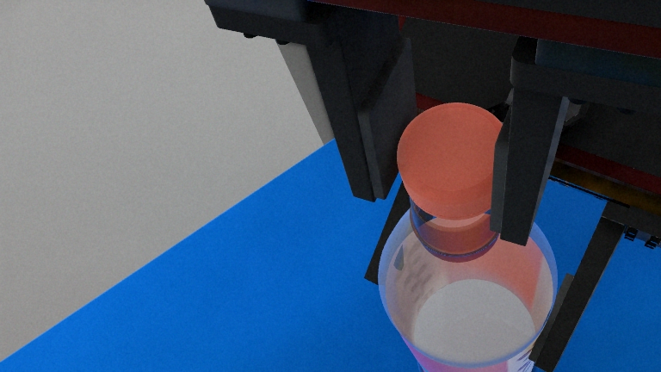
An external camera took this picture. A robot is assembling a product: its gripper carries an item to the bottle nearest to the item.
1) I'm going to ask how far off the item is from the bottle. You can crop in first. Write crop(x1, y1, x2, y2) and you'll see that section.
crop(400, 100, 570, 270)
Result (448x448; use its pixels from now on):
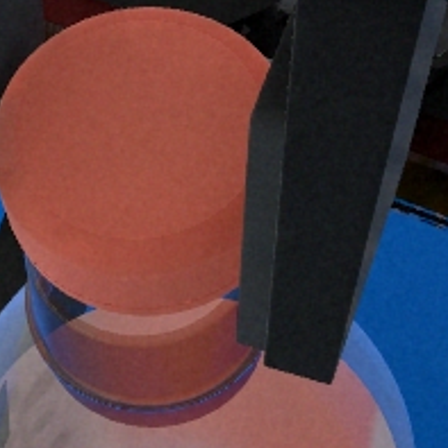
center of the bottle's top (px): (140, 241)
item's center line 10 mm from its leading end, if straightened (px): (141, 143)
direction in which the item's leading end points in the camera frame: [0.24, 0.41, 0.88]
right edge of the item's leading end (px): (290, 170)
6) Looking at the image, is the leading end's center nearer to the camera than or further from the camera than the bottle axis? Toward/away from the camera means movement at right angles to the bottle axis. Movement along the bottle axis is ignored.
further
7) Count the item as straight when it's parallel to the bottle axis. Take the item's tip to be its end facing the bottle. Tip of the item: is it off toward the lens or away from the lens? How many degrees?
Away from the lens, 4°
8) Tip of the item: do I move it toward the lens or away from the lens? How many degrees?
Toward the lens, 4°
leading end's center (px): (147, 190)
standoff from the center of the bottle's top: 4.9 mm
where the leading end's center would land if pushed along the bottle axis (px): (150, 212)
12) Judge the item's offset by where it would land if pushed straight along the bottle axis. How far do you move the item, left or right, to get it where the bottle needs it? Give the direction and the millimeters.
1.5 mm left
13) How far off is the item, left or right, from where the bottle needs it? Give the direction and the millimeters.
1.5 mm right
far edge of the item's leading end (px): (130, 71)
